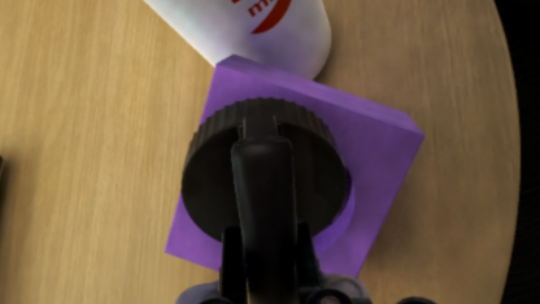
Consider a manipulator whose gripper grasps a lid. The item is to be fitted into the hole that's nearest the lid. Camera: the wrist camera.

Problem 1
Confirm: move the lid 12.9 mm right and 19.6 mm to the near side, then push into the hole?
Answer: No. That move goes the wrong way. Swing the lid's tail end 12° left and 12° to the near side, pivoting on its leading end. Shift the lid 12.9 mm right and 19.6 mm to the far side. Then push it straight in.
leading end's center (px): [262, 164]
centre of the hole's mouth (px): [282, 198]
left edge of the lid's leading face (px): [186, 154]
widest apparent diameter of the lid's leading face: 151 px
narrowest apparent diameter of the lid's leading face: 124 px
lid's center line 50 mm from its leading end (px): [268, 248]
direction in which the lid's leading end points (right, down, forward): [-0.04, -0.52, 0.85]
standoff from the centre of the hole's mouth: 11.2 mm
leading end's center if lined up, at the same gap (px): [280, 209]
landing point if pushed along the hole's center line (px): [265, 155]
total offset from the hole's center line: 23.5 mm
